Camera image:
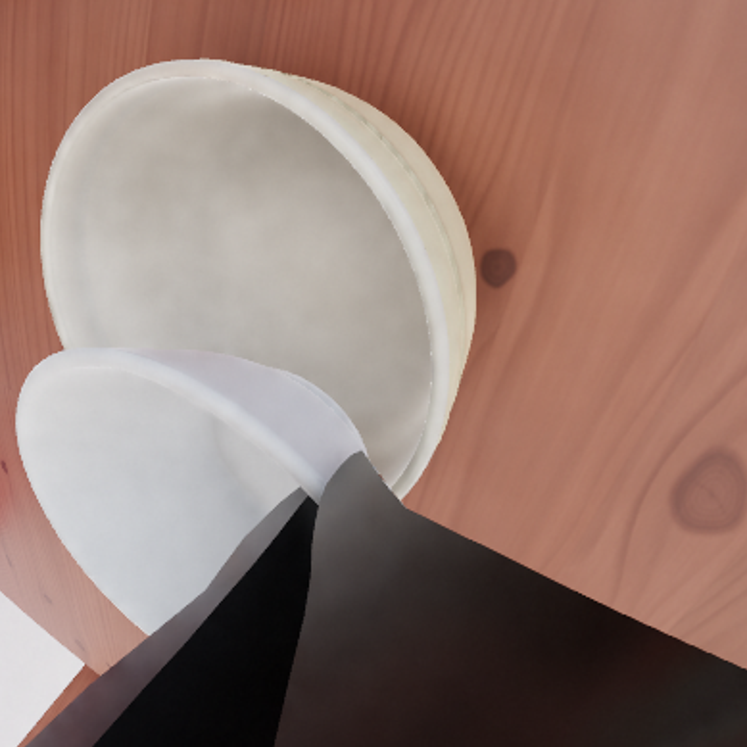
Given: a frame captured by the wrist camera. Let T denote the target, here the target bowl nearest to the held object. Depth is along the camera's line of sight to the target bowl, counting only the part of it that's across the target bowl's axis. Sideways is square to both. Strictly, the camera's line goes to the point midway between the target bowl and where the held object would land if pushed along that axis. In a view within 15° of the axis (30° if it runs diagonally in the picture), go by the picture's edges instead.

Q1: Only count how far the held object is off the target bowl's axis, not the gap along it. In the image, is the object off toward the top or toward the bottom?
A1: Bottom
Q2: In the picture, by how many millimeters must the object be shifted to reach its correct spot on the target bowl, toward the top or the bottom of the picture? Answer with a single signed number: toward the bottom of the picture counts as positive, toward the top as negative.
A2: -32.4 mm
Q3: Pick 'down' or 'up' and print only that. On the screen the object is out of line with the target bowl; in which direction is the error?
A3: down
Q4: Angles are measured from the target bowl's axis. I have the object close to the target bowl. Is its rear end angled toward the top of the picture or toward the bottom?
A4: Bottom
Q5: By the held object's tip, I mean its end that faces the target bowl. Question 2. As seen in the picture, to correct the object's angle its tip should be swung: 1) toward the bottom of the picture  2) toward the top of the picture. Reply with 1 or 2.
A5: 1
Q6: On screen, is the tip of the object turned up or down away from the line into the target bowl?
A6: up
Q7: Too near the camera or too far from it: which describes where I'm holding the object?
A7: Too near the camera.
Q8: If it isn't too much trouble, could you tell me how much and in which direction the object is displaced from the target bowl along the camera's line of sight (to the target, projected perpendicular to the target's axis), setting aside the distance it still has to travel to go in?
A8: 2.3 mm toward the camera
